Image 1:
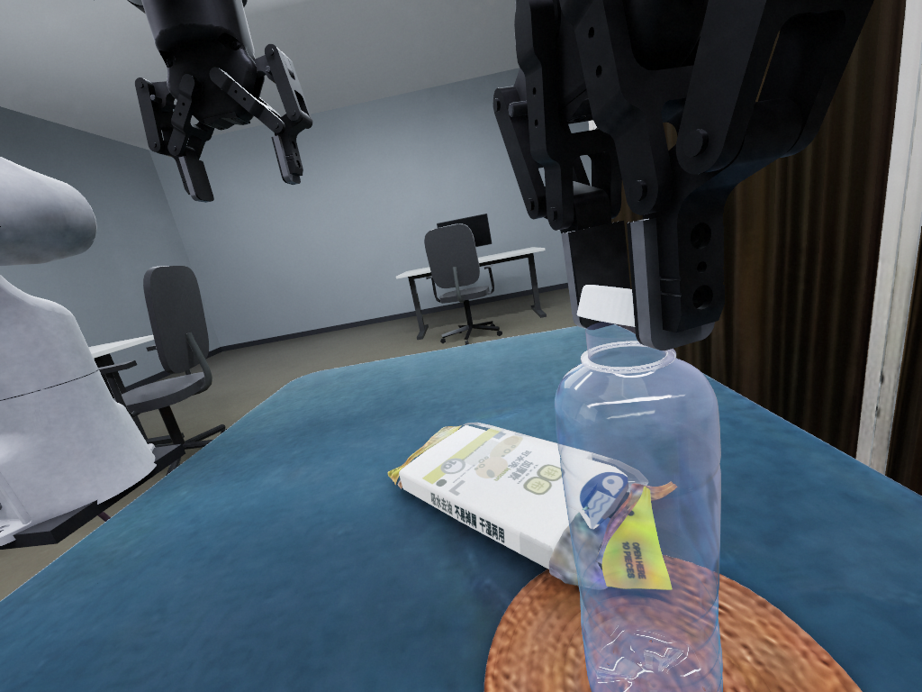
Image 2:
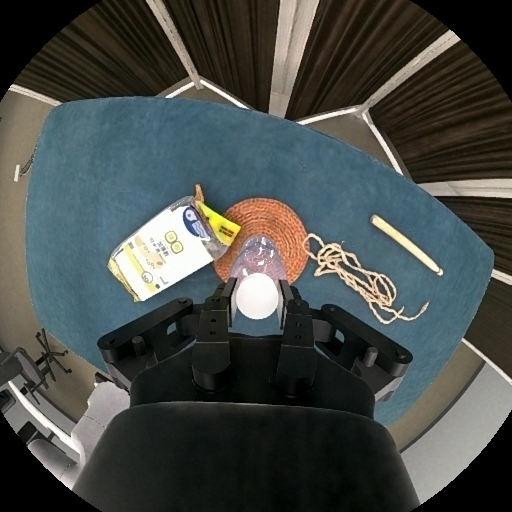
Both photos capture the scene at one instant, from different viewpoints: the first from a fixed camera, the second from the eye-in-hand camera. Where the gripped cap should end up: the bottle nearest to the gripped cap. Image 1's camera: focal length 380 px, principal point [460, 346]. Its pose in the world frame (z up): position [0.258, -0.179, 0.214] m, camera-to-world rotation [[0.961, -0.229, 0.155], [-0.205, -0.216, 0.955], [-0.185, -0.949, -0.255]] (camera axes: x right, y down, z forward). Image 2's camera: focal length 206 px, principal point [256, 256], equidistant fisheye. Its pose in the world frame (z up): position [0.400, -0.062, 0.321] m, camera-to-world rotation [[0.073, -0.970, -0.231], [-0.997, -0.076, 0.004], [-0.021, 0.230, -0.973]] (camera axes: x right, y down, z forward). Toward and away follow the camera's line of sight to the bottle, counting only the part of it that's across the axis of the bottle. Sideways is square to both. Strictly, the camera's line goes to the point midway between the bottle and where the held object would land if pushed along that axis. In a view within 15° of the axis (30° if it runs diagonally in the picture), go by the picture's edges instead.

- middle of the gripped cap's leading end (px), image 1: [624, 322]
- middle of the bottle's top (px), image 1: [626, 353]
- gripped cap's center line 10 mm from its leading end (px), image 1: [630, 293]
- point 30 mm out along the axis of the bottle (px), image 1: [619, 268]
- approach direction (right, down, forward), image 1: [0.18, 0.95, 0.25]
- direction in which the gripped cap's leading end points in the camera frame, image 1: [-0.13, 0.98, 0.18]
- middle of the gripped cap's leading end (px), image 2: [257, 296]
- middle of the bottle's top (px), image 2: [257, 291]
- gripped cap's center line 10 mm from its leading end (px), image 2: [257, 298]
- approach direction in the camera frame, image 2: [0.02, -0.23, 0.97]
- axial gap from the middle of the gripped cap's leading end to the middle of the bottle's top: 1.15 cm
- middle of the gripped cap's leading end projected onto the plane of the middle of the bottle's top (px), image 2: [257, 291]
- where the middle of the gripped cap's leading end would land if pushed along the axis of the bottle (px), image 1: [626, 354]

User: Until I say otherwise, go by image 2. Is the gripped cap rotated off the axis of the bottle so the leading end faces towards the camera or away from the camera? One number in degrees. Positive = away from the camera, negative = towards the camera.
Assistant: 19

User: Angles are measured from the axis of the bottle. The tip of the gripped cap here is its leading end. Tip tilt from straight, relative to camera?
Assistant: 19° away from the camera.
